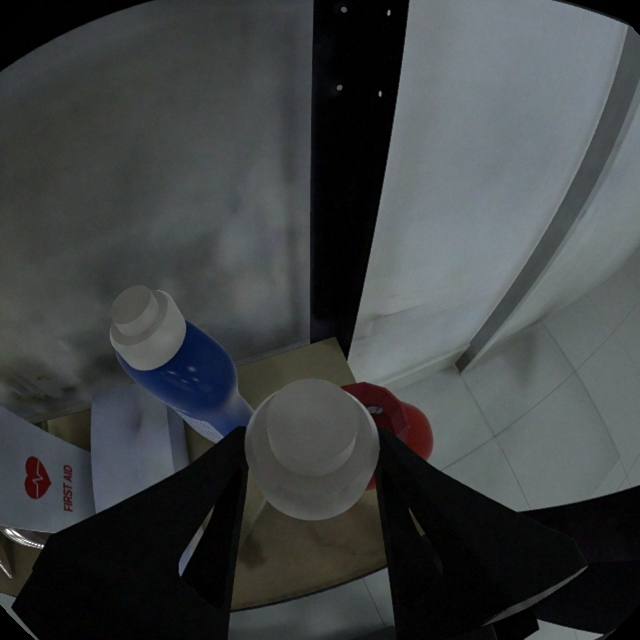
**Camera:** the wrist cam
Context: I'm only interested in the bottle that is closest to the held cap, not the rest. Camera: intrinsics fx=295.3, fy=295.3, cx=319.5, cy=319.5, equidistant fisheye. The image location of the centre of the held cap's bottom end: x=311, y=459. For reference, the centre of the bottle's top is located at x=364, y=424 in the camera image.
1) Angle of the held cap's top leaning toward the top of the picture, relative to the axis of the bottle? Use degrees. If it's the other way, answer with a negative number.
+12.6
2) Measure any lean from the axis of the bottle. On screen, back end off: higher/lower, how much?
Higher, 12.6°
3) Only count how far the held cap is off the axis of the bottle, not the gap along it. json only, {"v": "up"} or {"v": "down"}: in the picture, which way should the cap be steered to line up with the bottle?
{"v": "up"}
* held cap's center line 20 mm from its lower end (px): x=311, y=437
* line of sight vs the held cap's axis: 21.2 degrees
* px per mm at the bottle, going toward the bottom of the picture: 2.2
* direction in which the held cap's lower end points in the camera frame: [-0.02, 0.75, 0.67]
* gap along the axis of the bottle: 10.2 mm
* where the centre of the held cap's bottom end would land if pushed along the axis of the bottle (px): x=311, y=463
